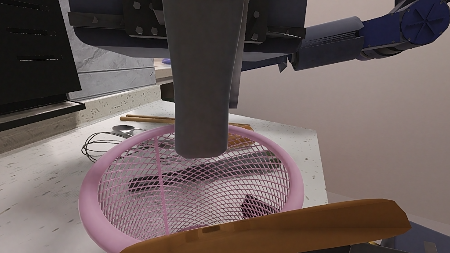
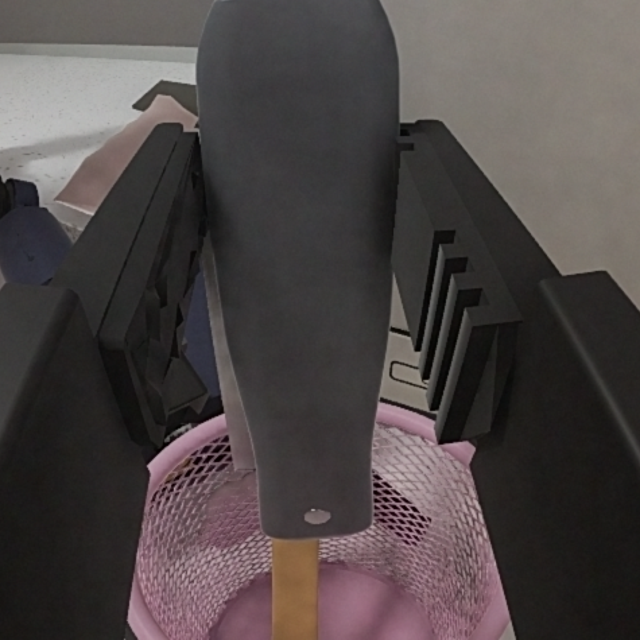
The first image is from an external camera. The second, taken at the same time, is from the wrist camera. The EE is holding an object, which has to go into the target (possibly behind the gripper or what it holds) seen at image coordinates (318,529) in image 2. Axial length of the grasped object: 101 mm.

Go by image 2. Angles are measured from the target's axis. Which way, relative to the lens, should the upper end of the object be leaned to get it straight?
Toward the lens

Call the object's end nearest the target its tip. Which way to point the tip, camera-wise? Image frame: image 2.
Away from the camera.

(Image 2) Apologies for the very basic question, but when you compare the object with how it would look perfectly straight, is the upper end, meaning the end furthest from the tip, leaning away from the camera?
Yes
